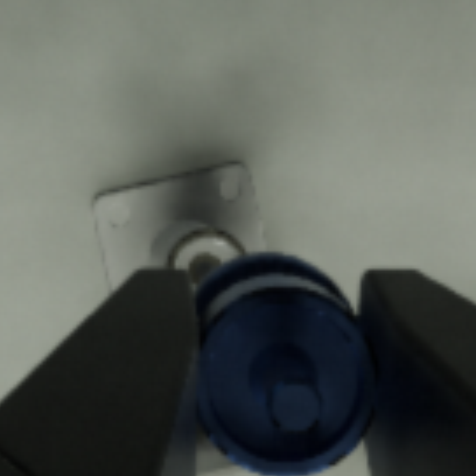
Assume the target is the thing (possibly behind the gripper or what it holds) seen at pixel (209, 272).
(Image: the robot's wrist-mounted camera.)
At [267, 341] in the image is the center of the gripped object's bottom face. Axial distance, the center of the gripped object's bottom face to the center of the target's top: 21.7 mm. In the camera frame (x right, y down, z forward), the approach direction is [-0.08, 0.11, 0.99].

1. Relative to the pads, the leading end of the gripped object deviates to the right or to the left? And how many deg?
right, 1°
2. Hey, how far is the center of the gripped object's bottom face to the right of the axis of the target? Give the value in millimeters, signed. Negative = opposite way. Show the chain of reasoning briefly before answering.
Leading end at [267, 341], target at [209, 272]
Gap along the axis ≈ 21.7 mm
Pushed straight on, it lands at [222, 309]
Its miss has a component of 13.3 px to the right
Scale that way ≈ 10.25 px/mm
Offset = 13.3 / 10.25 = 1.3 mm
Final answer: 1.3
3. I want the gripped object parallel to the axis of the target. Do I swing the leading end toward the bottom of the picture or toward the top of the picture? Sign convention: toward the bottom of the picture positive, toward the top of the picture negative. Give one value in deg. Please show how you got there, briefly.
Leading end at [267, 341]
20 mm back along its center line: [292, 399]
If it were straight, that would be at [325, 385]
The difference has a component of 14.1 px toward the bottom of the picture
At about 15.41 px/mm, that's 14.1 / 15.41 = 0.9 mm
Its back end leans asin(0.9 / 20) = 3° that way, so its leading end points toward the top of the picture
Final answer: 3
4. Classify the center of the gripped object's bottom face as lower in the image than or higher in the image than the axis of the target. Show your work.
Leading end at [267, 341], target at [209, 272]
Gap along the axis ≈ 21.7 mm
Pushed straight on, it lands at [222, 309]
Its miss has a component of 36.4 px toward the bottom of the picture
Scale that way ≈ 10.53 px/mm
Offset = 36.4 / 10.53 = 3.5 mm
Final answer: lower
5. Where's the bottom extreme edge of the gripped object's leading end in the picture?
[267, 433]
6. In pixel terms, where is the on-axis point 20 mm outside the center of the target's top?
[246, 295]
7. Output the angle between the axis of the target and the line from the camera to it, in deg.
10°
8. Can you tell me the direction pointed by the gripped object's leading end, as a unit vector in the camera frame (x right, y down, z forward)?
[0.04, 0.06, 1.00]
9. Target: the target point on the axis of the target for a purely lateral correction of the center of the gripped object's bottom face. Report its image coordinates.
[250, 298]
